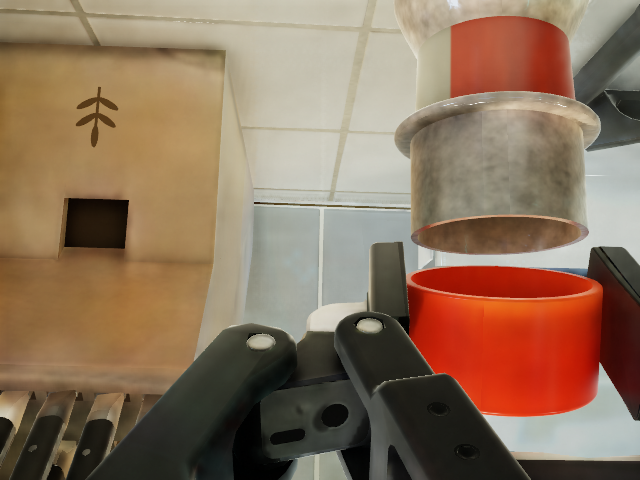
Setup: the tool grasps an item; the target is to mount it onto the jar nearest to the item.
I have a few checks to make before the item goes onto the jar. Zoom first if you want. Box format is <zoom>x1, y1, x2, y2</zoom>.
<zoom>260, 100, 640, 480</zoom>
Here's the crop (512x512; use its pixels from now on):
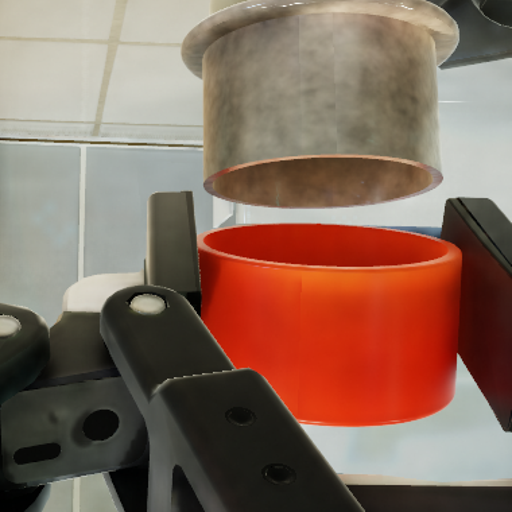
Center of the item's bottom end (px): x=322, y=242
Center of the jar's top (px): x=320, y=184
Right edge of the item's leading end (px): x=461, y=248
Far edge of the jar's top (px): x=320, y=209
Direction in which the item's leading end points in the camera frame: [0.00, -0.99, -0.12]
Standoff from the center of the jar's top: 9.0 mm
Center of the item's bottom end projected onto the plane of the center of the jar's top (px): x=320, y=188
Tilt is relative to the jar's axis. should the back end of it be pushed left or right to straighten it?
right
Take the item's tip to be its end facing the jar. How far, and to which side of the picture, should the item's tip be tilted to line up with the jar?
3.4° to the left
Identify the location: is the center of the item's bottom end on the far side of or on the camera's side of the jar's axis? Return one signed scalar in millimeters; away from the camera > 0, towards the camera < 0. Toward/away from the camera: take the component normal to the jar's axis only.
3.0
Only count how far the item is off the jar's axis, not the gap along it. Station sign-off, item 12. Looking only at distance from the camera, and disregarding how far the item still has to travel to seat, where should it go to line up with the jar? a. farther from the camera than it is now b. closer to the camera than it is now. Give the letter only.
b
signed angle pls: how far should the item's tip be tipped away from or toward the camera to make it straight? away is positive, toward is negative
+20.0°
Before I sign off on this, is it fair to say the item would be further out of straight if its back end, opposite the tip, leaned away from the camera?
Yes
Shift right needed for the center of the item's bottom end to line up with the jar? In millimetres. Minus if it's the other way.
-0.1
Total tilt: 20.3°
